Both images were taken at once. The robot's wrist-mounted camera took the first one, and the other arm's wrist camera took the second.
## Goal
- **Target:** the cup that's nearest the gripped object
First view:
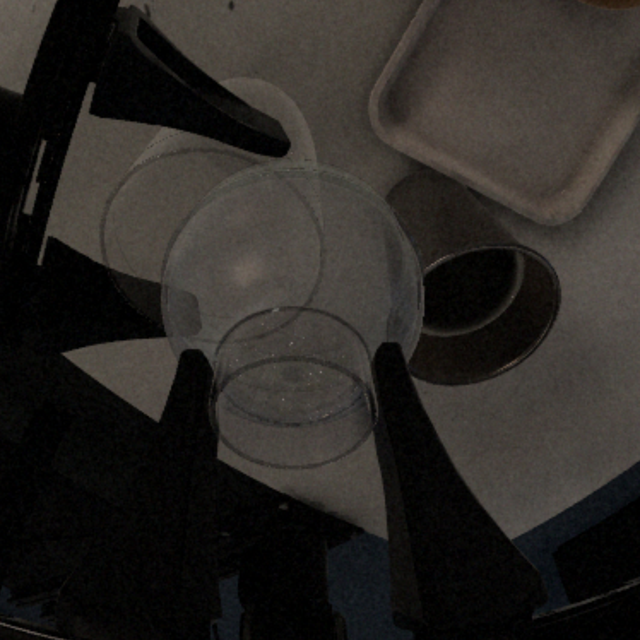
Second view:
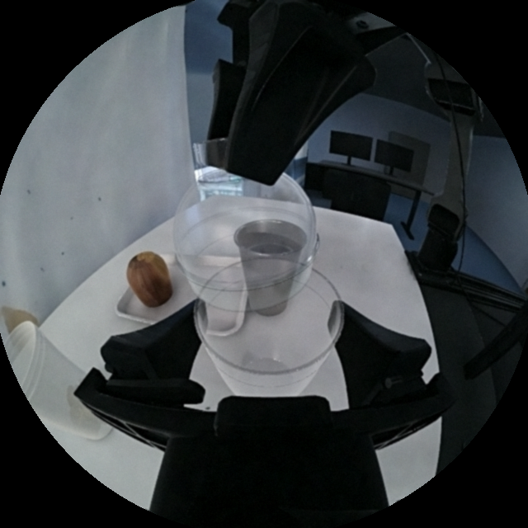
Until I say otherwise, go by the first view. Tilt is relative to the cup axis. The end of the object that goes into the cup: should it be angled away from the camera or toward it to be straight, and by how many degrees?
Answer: Toward the camera, 4°
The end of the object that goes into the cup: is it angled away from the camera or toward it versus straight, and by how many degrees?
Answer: Away from the camera, 4°
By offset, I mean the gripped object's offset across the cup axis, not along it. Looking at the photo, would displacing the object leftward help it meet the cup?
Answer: Yes
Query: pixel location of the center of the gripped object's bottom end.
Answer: (293, 267)
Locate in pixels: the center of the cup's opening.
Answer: (209, 256)
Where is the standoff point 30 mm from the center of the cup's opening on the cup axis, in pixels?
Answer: (196, 304)
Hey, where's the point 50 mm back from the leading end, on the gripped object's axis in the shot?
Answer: (292, 353)
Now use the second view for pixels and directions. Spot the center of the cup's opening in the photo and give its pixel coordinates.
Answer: (269, 301)
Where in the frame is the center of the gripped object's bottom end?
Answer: (249, 261)
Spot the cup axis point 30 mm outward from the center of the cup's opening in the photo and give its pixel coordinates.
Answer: (270, 258)
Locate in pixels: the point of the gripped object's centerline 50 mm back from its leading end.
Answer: (239, 186)
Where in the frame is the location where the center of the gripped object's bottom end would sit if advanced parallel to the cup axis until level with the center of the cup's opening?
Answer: (249, 269)
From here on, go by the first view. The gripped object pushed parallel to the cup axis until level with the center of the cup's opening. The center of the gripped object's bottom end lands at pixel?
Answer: (293, 257)
